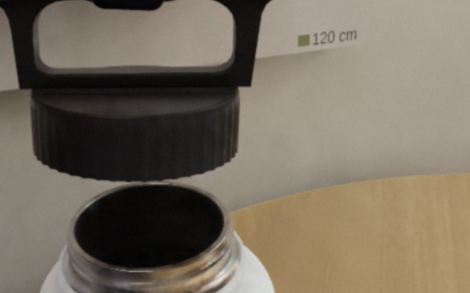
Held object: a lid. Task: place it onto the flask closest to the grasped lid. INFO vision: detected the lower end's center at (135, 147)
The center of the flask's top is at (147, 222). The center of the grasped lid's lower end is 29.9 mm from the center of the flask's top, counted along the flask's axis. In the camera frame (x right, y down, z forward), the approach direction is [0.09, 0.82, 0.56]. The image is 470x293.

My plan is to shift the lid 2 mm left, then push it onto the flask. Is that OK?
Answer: No. That move goes the wrong way. Tilt the lid's back end 4 degrees left and 11 degrees to the near side, pivoting on its lower end. Move the lid 2 mm right. Then guide it straight on.
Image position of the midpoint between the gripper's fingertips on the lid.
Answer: (128, 2)
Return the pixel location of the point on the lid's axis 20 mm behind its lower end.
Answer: (134, 89)
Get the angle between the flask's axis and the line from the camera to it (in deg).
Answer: 56
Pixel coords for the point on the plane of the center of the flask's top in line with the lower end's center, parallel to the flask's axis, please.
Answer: (141, 221)
